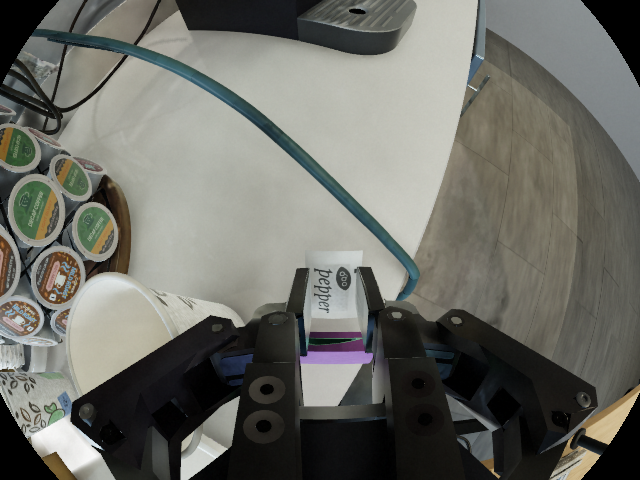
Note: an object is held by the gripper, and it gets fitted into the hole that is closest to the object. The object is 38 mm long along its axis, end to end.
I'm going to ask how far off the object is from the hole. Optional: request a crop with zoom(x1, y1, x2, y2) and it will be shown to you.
zoom(250, 220, 410, 380)
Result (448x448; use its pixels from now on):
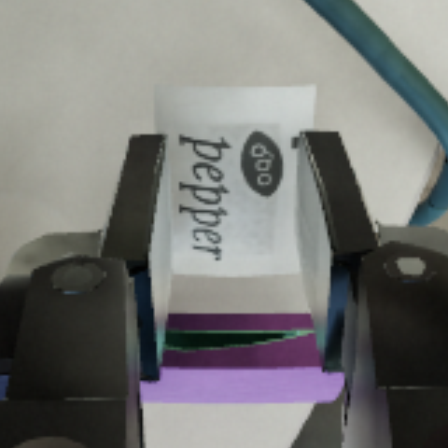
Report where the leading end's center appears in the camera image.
[230, 274]
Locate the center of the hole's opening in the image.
[224, 341]
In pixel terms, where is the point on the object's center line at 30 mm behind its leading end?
[234, 130]
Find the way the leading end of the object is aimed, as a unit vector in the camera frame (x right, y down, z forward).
[0.00, 0.95, 0.32]
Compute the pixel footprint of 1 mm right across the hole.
5.5
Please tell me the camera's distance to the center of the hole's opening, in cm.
12.9 cm
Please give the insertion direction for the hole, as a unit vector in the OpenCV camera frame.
[0.02, 0.70, 0.71]
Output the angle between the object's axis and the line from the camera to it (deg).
53°
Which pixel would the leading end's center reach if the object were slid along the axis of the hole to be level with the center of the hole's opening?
[230, 283]
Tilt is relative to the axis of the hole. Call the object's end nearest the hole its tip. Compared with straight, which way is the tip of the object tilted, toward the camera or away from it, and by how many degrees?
Toward the camera, 27°
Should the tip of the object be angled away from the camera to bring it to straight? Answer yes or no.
yes
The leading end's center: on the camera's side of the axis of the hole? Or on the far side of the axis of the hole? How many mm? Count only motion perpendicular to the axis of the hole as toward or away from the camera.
far side, 12 mm
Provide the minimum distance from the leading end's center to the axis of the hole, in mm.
12 mm
